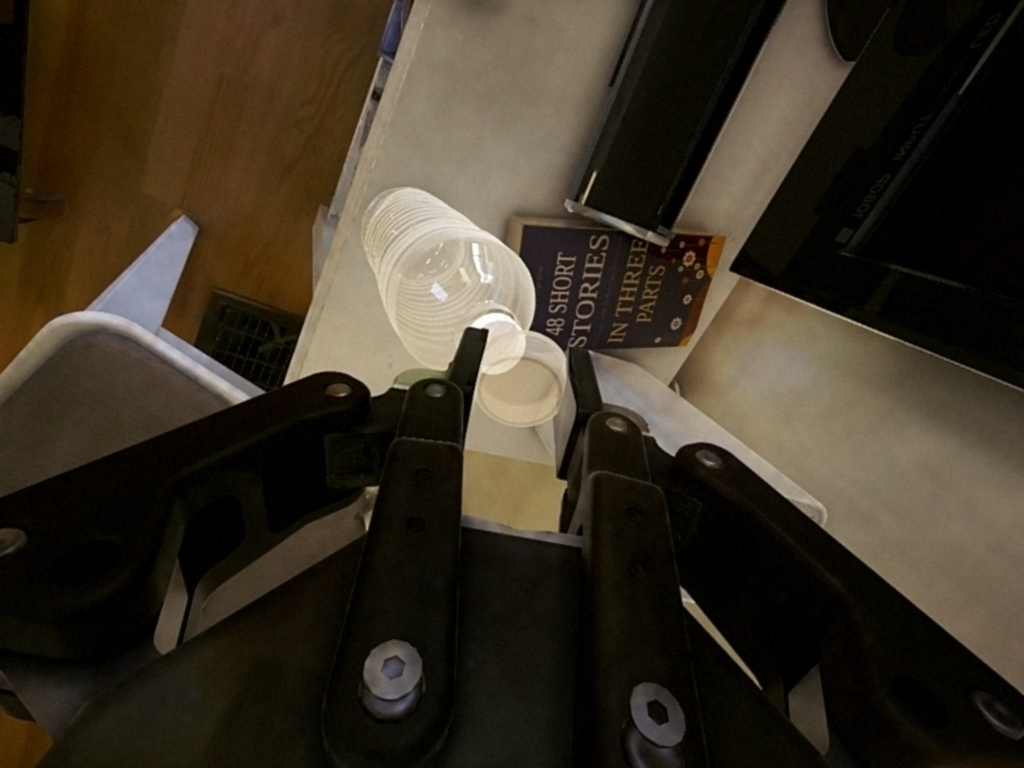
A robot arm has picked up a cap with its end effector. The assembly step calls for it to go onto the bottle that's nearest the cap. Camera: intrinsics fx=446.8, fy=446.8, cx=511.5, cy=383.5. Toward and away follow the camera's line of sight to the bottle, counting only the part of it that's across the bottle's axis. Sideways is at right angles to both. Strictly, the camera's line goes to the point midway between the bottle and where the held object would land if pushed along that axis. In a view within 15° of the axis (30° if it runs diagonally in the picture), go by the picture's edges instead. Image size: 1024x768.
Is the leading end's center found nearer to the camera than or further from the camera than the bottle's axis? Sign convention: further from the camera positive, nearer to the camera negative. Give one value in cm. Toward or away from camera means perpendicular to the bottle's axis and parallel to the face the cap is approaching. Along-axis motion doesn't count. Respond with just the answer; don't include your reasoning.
-0.7
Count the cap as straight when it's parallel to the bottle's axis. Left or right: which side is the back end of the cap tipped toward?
Left
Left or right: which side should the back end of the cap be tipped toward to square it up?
Right
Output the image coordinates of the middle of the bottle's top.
(498, 348)
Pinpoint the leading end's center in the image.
(521, 370)
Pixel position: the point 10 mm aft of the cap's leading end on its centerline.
(519, 389)
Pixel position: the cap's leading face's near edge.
(497, 334)
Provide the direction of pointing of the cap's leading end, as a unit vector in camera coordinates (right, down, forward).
[0.07, -0.58, 0.81]
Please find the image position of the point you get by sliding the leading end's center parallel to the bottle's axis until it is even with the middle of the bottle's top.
(491, 333)
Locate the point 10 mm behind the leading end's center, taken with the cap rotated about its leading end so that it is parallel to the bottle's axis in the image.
(534, 386)
